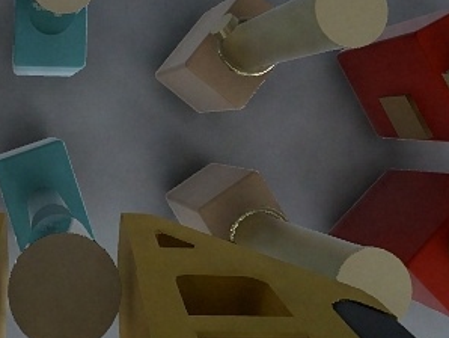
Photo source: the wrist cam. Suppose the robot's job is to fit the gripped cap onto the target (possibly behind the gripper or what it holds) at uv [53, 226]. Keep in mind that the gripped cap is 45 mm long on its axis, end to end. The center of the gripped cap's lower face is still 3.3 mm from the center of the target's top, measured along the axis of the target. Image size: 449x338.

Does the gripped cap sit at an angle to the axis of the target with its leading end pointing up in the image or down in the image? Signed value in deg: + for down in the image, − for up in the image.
3.7

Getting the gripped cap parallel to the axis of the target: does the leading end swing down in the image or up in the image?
Up

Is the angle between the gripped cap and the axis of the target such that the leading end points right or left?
Right

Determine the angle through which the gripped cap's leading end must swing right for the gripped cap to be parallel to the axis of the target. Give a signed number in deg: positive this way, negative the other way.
-3.4

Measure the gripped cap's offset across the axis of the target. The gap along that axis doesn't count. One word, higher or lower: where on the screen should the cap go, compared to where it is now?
higher

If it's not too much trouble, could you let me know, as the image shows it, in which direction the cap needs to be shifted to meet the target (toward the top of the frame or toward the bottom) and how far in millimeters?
Toward the top of the frame, 3.3 mm
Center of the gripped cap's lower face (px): [59, 245]
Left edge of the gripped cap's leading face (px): [28, 245]
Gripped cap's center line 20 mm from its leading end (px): [61, 260]
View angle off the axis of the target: 9.9°
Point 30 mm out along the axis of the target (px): [65, 257]
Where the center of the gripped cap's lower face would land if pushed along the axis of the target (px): [58, 242]
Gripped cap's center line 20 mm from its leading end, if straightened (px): [68, 268]
